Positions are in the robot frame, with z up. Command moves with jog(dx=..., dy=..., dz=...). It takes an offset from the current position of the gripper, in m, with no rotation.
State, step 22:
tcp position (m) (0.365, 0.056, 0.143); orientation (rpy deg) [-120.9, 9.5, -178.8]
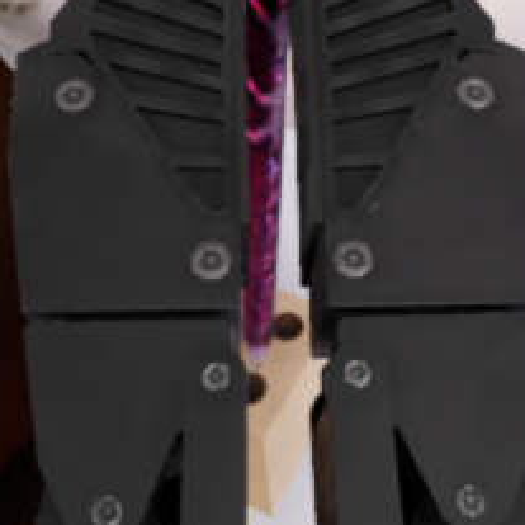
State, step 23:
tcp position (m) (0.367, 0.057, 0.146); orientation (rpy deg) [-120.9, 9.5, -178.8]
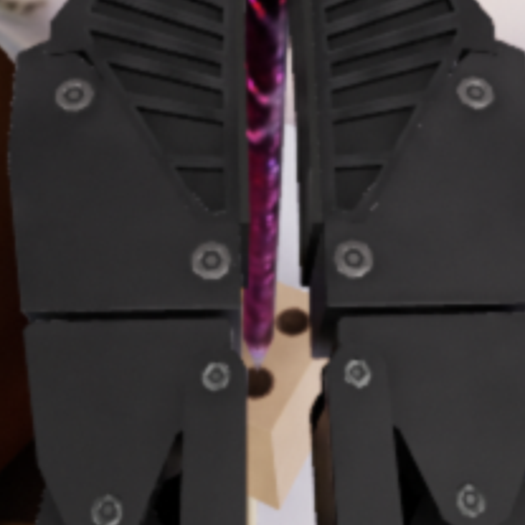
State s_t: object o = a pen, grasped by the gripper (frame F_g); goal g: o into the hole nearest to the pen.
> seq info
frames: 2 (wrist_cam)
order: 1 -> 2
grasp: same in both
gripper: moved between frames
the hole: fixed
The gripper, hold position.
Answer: jog(dx=0.000, dy=0.000, dz=0.000)
